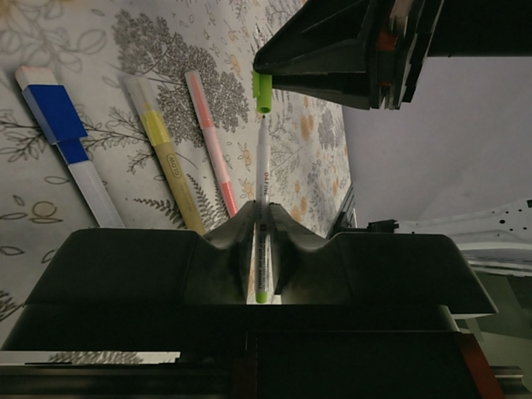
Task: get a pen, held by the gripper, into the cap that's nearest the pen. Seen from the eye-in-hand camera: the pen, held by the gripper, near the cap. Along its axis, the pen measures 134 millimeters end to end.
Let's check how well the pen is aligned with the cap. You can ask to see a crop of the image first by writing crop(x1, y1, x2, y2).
crop(220, 60, 320, 160)
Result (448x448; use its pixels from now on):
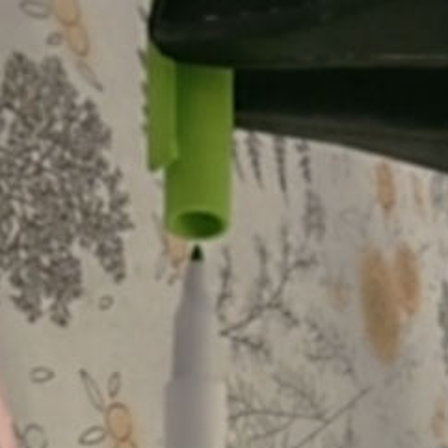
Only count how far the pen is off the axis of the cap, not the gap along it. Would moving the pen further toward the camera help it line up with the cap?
No
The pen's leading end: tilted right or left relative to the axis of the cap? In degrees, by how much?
0 deg
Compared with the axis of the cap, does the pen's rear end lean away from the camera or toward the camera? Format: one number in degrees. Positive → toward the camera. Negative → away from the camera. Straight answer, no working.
-3
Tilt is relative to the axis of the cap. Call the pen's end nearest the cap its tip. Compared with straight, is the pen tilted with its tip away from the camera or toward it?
It's tilted with its tip toward the camera.
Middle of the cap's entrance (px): x=197, y=224
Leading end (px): x=197, y=243
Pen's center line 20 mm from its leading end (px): x=195, y=364
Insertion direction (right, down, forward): [0.01, -1.00, 0.10]
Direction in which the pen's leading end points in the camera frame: [0.01, -1.00, 0.05]
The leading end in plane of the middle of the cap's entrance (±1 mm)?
No
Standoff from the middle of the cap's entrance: 4.3 mm
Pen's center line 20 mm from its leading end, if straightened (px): x=195, y=362
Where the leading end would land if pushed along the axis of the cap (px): x=197, y=218
